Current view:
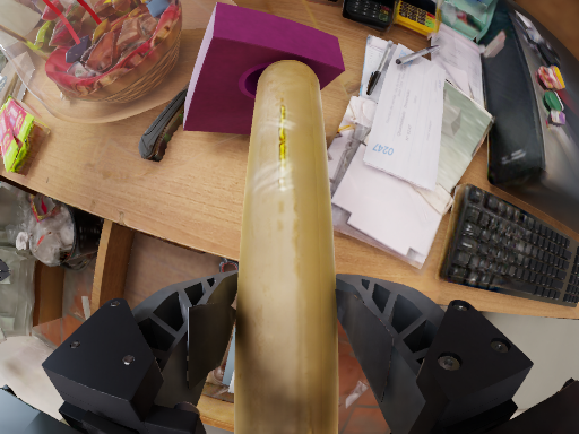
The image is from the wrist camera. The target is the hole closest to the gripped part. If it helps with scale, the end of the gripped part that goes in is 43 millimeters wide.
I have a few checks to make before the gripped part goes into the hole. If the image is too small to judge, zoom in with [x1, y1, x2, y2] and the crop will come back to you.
[60, 0, 410, 350]
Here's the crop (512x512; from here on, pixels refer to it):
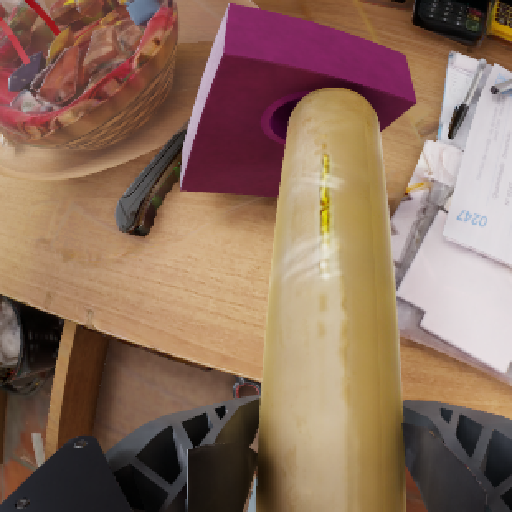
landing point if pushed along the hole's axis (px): (332, 107)
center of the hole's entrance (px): (312, 122)
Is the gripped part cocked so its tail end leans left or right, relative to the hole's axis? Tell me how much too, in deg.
4.3° left
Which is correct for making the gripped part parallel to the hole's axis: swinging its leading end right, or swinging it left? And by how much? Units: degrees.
4.3° left
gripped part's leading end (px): (333, 121)
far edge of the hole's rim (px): (315, 143)
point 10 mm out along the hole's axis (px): (313, 137)
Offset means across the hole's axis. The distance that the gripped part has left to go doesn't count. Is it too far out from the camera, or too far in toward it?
Too far in toward the camera, 12.3 mm.
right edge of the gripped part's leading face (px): (375, 120)
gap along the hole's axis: 9.0 mm
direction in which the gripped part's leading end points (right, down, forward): [0.00, -0.92, 0.40]
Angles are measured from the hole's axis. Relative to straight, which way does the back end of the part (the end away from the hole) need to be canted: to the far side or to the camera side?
Far side
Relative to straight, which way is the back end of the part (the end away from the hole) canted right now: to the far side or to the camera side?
Camera side
